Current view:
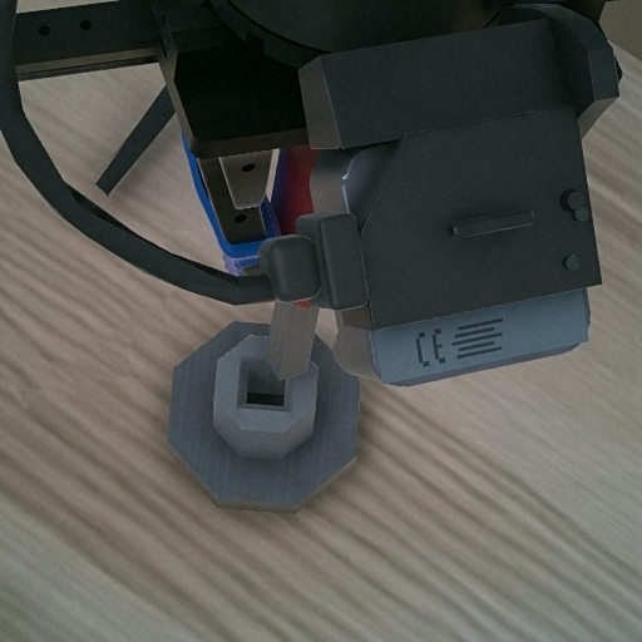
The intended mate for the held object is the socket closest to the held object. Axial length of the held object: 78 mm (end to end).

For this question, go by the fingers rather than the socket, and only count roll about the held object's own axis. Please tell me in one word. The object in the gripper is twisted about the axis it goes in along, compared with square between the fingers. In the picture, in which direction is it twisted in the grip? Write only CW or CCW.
CCW
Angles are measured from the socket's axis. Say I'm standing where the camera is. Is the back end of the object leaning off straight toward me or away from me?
Away
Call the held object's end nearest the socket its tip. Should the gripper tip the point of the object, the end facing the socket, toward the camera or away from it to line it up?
Away from it
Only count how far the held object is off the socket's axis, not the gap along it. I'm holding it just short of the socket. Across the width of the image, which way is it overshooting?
To the right.
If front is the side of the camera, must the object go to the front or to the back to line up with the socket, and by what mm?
To the front, 2 mm.
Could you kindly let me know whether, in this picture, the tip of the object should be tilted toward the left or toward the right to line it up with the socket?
The tip should be tilted toward the right.
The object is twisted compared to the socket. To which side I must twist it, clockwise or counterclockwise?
Clockwise
